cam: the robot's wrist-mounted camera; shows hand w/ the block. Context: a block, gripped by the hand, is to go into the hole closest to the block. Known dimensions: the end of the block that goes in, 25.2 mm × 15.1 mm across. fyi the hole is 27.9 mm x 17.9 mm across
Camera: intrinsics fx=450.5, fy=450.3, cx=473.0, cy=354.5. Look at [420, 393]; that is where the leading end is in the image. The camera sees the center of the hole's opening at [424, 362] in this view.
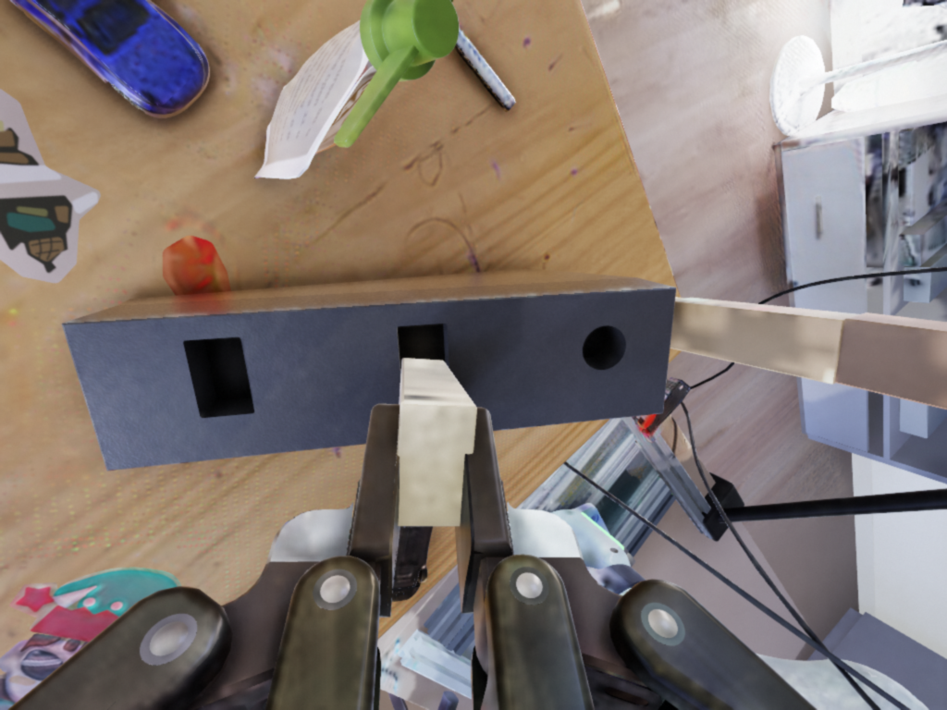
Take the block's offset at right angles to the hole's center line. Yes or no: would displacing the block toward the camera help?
Yes
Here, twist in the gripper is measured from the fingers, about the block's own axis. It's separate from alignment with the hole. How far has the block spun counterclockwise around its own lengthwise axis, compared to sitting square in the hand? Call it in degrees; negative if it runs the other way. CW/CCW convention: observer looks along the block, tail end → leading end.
-1.1
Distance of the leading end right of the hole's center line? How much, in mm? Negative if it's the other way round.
-3.3
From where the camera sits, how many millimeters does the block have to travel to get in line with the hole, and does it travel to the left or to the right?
3.3 mm, to the right
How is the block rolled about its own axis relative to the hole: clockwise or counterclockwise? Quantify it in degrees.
clockwise, 8.1 degrees
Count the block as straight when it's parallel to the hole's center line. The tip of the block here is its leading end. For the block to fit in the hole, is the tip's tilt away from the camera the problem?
Yes
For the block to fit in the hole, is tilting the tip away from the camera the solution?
No
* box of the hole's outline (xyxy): [396, 323, 450, 399]
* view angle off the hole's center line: 18.2 degrees
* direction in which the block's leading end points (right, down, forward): [-0.16, -0.12, 0.98]
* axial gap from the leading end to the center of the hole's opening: 4.8 mm
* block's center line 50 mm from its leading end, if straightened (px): [431, 465]
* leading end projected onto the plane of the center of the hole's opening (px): [420, 388]
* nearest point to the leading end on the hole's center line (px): [425, 366]
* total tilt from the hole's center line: 10.0 degrees
